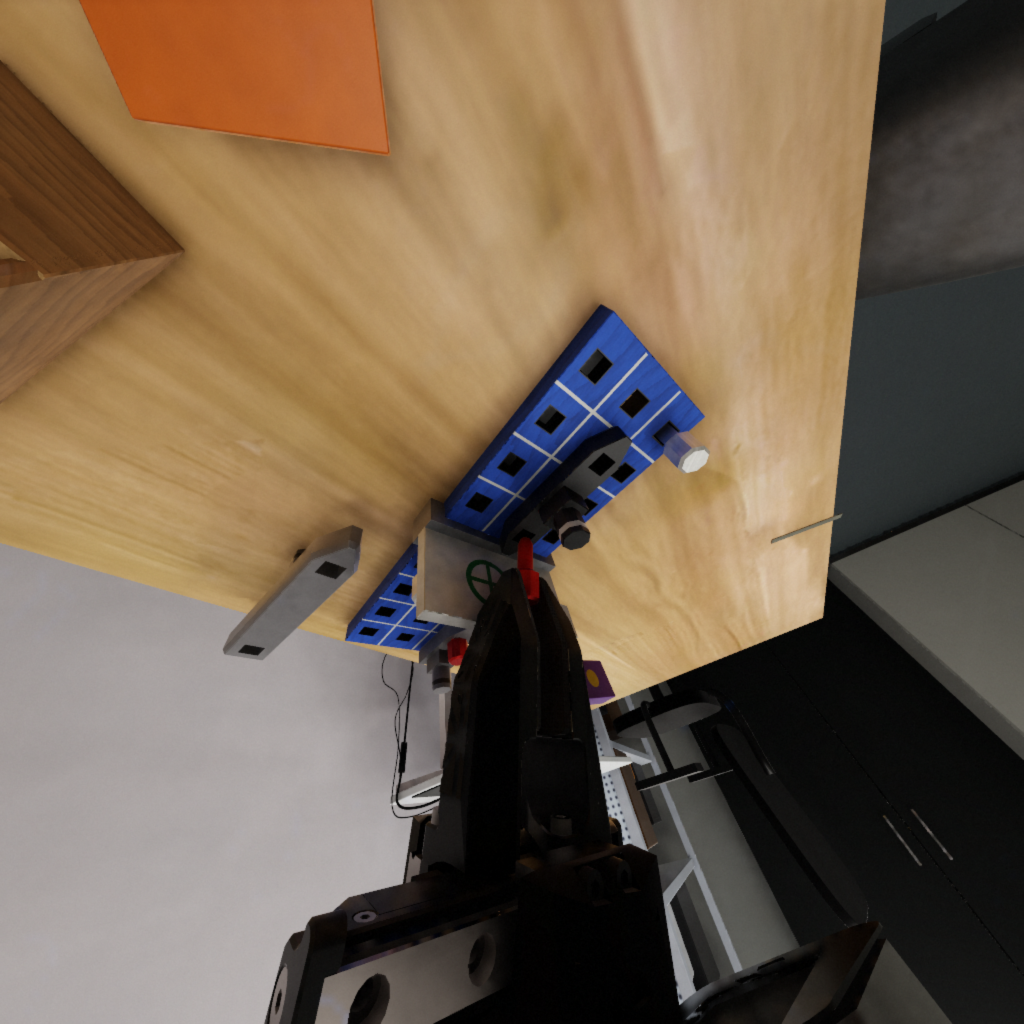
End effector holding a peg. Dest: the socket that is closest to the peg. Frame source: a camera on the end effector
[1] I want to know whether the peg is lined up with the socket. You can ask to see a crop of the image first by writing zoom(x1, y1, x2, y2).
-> zoom(490, 490, 590, 590)
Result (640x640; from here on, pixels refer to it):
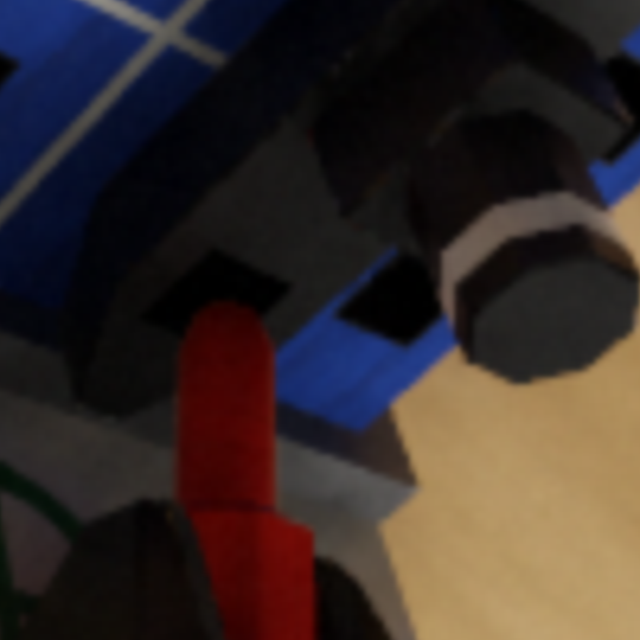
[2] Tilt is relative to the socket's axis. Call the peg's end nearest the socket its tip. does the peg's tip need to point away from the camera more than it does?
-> yes
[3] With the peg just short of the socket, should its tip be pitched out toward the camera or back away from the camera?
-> Back away from the camera
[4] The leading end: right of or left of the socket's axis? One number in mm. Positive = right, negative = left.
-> 0
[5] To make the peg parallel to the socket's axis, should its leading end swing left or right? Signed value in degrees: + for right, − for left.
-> -15
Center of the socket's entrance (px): [217, 302]
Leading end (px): [227, 314]
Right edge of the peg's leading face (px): [266, 312]
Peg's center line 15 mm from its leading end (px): [224, 529]
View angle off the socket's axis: 49°
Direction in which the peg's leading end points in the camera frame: [0.03, -0.84, 0.54]
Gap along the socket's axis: 2 mm
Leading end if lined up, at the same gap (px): [222, 319]
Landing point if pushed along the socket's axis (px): [221, 296]
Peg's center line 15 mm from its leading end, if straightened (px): [280, 495]
